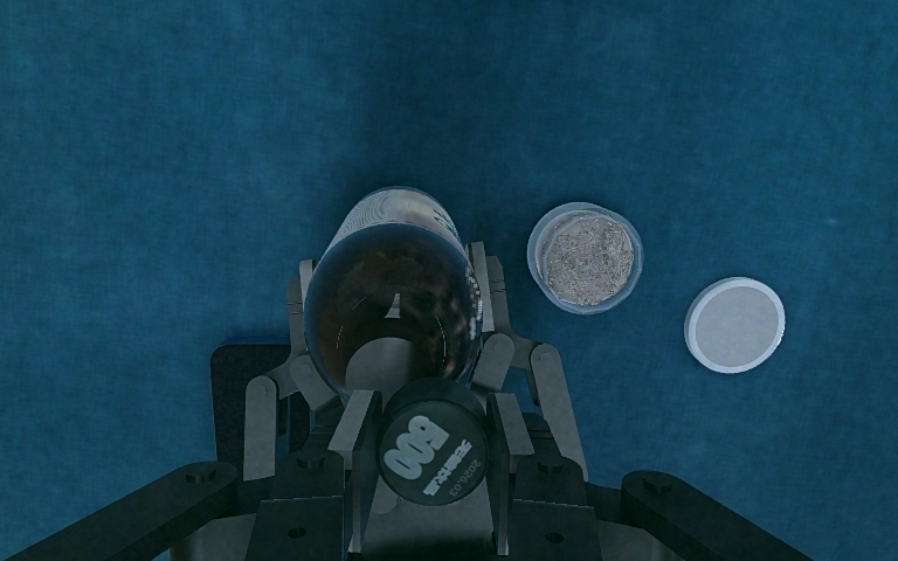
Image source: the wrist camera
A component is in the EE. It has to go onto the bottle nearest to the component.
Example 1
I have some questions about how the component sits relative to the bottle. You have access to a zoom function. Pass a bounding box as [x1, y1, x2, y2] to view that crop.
[350, 270, 630, 550]
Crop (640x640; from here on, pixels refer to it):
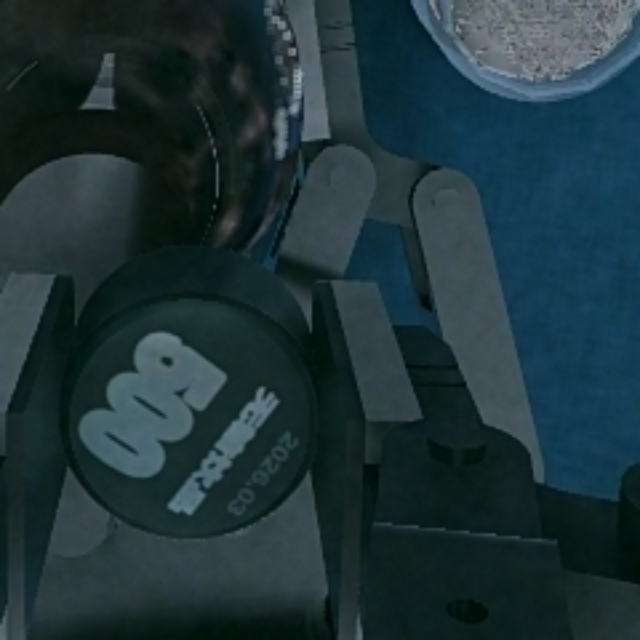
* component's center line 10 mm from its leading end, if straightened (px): (196, 403)
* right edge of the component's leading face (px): (313, 358)
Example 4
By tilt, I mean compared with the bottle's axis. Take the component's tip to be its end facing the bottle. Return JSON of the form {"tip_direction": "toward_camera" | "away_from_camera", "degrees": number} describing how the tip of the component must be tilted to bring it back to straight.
{"tip_direction": "toward_camera", "degrees": 3}
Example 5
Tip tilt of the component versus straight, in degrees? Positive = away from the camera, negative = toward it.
+3°
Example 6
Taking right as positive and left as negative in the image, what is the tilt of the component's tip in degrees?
3°
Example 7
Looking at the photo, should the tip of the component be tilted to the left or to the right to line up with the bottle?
To the left.
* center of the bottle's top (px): (92, 249)
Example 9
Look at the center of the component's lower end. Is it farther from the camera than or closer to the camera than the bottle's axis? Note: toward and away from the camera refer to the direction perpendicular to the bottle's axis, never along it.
farther
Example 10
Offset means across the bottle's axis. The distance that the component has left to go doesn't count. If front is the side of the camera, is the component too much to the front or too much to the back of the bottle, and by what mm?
Too much to the back, 10 mm.
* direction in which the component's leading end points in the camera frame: [-0.01, -0.19, 0.98]
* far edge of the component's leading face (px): (192, 470)
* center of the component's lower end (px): (192, 358)
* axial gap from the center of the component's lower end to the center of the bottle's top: 8 mm
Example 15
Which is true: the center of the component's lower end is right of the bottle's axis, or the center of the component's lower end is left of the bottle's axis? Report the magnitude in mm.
12 mm right
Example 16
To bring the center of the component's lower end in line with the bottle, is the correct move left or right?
left
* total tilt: 5°
